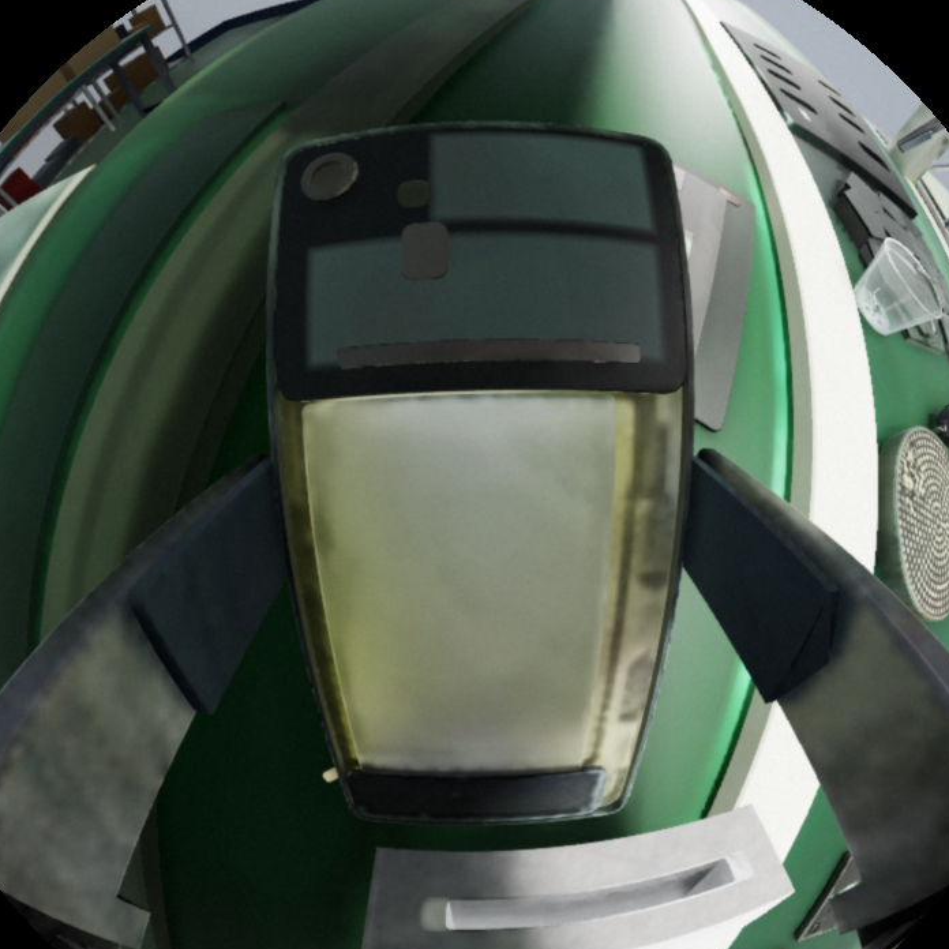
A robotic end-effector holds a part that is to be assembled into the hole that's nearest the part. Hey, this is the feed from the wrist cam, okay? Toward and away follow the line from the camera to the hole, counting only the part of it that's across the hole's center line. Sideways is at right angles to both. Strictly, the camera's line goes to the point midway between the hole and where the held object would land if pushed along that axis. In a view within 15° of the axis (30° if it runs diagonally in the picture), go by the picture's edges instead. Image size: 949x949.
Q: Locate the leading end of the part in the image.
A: (489, 815)
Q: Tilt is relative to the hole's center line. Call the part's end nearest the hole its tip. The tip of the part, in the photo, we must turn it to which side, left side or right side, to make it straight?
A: left
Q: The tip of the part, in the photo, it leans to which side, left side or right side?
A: right
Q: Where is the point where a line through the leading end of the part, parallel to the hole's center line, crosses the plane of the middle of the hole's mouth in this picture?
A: (488, 821)
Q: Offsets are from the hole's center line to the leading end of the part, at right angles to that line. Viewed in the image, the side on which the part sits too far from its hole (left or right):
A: Left
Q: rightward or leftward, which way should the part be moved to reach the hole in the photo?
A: rightward
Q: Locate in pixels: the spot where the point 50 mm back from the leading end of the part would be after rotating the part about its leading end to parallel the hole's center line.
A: (493, 700)
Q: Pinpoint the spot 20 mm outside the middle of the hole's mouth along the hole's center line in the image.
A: (620, 878)
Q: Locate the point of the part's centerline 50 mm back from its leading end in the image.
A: (487, 684)
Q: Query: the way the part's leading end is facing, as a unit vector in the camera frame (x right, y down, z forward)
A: [0.02, 0.97, 0.24]
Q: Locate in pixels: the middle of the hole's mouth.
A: (600, 903)
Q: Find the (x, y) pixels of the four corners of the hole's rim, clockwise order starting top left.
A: (446, 900), (726, 857), (735, 881), (445, 929)
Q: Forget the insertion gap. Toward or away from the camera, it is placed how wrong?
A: Too far away from the camera
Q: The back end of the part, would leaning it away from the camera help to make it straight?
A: No
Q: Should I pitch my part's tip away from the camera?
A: Yes.
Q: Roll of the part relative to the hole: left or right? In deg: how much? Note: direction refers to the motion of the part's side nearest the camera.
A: left, 0.5°
